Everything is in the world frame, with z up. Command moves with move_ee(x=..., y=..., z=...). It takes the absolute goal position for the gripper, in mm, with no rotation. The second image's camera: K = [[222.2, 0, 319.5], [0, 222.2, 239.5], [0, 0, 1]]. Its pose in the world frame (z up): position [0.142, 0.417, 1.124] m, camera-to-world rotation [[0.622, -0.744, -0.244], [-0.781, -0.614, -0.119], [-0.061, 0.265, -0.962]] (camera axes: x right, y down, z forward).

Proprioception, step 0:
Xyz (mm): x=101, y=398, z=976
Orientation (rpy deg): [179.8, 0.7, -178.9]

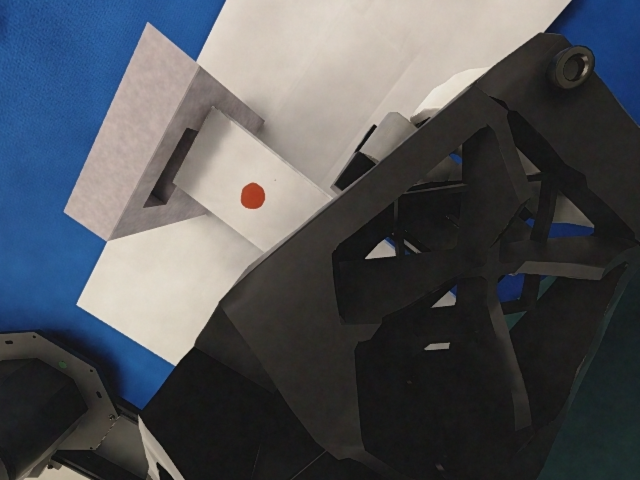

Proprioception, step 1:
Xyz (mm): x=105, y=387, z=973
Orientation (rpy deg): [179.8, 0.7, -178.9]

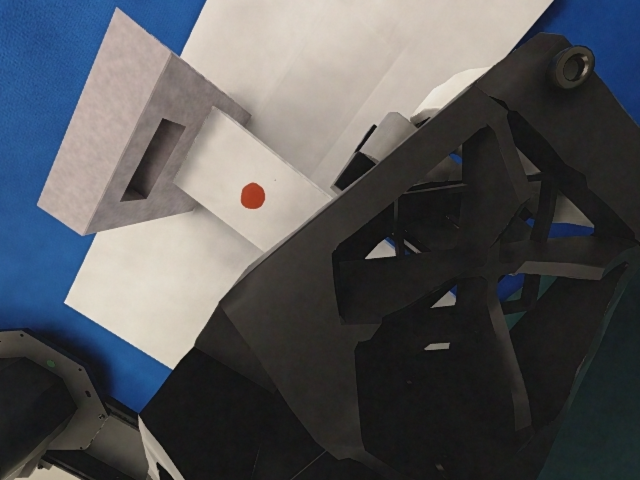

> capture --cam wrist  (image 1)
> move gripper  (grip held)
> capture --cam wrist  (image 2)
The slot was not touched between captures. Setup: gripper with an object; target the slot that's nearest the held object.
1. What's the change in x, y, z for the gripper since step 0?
x=4, y=-11, z=-3

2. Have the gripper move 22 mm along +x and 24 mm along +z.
move_ee(x=127, y=387, z=997)
